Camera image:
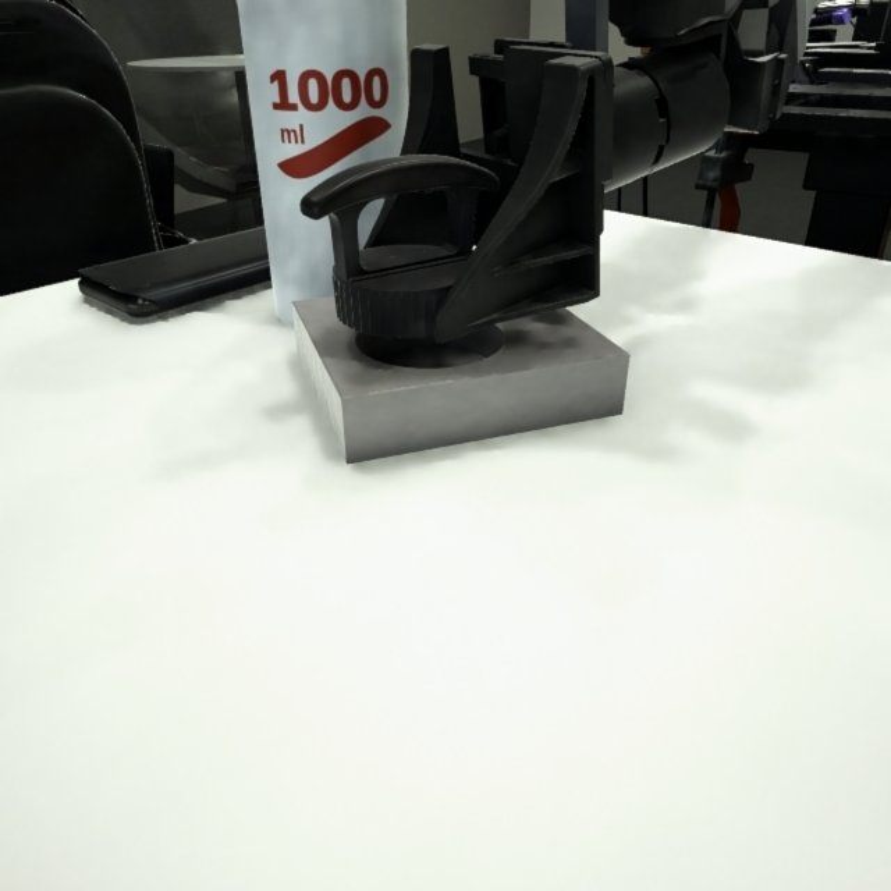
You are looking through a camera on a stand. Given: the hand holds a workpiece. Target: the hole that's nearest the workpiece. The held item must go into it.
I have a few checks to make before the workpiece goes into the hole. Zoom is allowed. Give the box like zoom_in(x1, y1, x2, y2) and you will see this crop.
zoom_in(260, 170, 570, 480)
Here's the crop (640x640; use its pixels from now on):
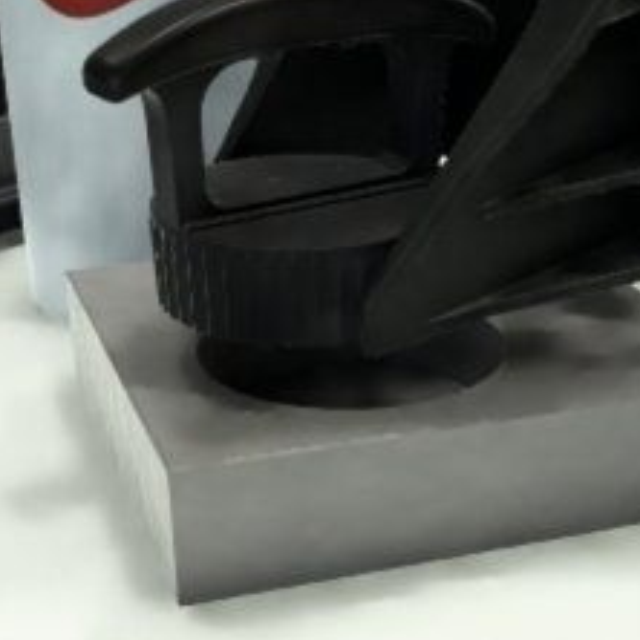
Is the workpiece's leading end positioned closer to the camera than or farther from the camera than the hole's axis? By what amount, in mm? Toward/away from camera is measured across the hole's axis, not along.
closer, 2.2 mm
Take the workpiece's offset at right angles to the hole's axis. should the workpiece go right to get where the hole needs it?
yes
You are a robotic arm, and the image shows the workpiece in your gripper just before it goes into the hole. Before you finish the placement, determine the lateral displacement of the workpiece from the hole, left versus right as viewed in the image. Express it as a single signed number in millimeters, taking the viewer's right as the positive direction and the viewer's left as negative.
-10.5 mm
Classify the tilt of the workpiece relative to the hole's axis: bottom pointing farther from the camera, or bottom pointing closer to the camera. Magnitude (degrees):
farther, 1 degree
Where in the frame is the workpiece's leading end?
[305, 290]
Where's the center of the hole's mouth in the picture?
[351, 345]
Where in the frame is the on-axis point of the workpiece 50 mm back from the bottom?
[299, 70]
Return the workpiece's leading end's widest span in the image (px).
294 px
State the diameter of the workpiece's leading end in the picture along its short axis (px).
106 px
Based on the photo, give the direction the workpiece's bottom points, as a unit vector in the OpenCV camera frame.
[0.00, 0.86, 0.52]
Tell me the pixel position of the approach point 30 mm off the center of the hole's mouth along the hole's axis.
[349, 222]
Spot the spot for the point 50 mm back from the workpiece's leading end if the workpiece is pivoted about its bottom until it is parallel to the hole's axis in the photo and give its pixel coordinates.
[298, 69]
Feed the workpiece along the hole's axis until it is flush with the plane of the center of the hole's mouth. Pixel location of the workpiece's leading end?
[307, 349]
